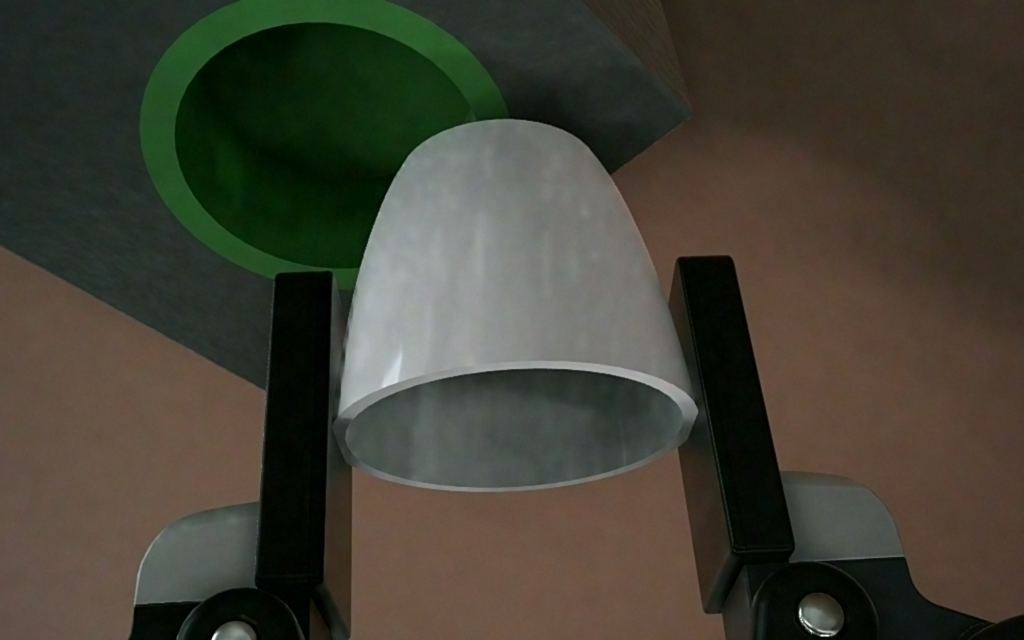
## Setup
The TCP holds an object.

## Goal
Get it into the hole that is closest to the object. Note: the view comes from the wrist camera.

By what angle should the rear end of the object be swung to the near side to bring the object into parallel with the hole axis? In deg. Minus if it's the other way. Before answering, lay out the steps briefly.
If it were straight, the object would be seen about 39° from end-on
It's seen about 56° from end-on
Its rear end leans 56 - 39 = 17° to the far side, so its leading end points to the near side
=> 17
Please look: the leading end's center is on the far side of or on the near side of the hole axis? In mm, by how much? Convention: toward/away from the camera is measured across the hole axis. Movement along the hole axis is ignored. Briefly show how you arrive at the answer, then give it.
Leading end at [499, 180], hole at [331, 158]
Gap along the axis ≈ 7.5 mm
Pushed straight in, it lands at [496, 146]
Its miss has a component of 18.0 px to the near side
Scale that way ≈ 5.86 px/mm
Offset = 18.0 / 5.86 = 3.1 mm
=> Near side, 3.1 mm
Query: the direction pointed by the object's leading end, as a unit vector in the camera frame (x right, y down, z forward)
[-0.06, -0.89, 0.45]
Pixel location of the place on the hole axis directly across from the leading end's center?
[327, 192]
